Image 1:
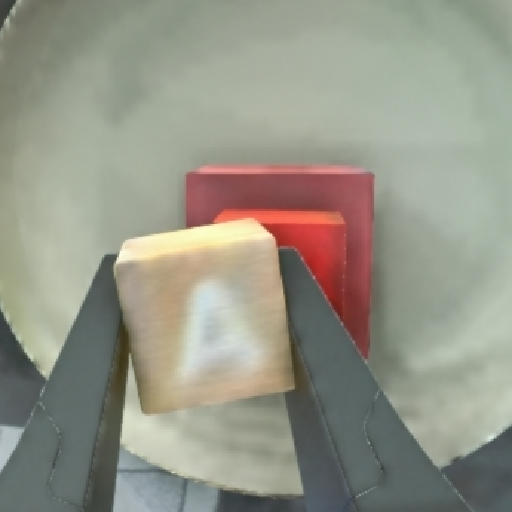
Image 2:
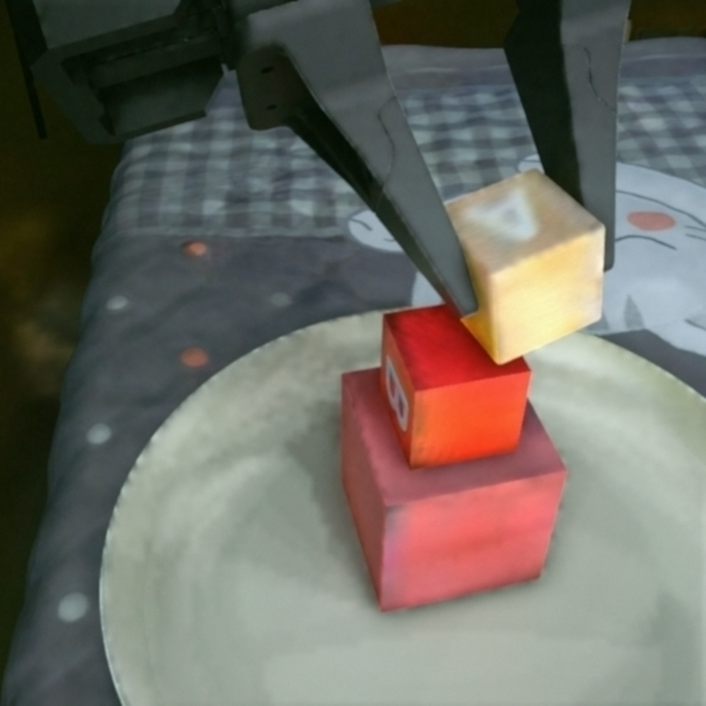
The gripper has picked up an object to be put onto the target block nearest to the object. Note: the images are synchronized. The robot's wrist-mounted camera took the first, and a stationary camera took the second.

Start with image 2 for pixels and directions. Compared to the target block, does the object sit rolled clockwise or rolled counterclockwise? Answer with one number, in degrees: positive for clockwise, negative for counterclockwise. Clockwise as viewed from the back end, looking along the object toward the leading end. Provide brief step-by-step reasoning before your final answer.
Across its leading end, its midline runs from (468, 331) to (569, 287)
Matched to the target block, that would run from (464, 325) to (574, 292)
So it's rolled about 9° counterclockwise
Final answer: -9
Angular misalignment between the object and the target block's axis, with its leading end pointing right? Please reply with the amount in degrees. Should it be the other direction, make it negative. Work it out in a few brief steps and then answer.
Leading end at (519, 309)
20 mm back along its center line: (516, 247)
If it were straight, that would be at (529, 244)
The difference has a component of 13.0 px left
At about 4.31 px/mm, that's 13.0 / 4.31 = 3.0 mm
Its back end leans asin(3.0 / 20) = 9° that way, so its leading end points right
Final answer: +9
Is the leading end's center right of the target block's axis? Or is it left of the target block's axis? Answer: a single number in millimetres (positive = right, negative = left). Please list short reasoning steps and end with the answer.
Leading end at (519, 309), target block at (454, 341)
Gap along the axis ≈ 7.3 mm
Pushed straight on, it lands at (516, 331)
Its miss has a component of 59.7 px right
Scale that way ≈ 3.97 px/mm
Offset = 59.7 / 3.97 = 15.0 mm
Final answer: +15.0
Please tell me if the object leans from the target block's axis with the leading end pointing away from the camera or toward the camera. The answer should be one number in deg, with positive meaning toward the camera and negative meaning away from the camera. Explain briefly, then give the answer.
If it were straight, the object would be seen about 51° from end-on
It's seen about 47° from end-on
Its back end leans 51 - 47 = 4° toward the camera, so its leading end points away from the camera
Final answer: -4
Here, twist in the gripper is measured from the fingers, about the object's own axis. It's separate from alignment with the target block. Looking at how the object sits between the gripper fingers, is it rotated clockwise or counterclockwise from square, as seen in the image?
Counterclockwise
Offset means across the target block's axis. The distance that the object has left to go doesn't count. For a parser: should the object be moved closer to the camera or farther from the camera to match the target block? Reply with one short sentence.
It should be moved closer to the camera.
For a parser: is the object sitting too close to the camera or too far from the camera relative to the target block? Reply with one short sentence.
It is too far from the camera.
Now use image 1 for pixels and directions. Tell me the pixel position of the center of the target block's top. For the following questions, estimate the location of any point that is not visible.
(276, 288)
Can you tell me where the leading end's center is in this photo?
(200, 292)
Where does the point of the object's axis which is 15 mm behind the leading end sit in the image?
(203, 309)
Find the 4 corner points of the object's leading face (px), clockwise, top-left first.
(122, 239), (255, 216), (276, 344), (146, 367)
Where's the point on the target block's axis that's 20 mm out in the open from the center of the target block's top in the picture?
(275, 310)
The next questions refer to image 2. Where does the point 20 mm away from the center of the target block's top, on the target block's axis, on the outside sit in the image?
(460, 278)
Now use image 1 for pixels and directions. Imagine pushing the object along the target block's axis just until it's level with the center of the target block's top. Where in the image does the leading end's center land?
(204, 285)
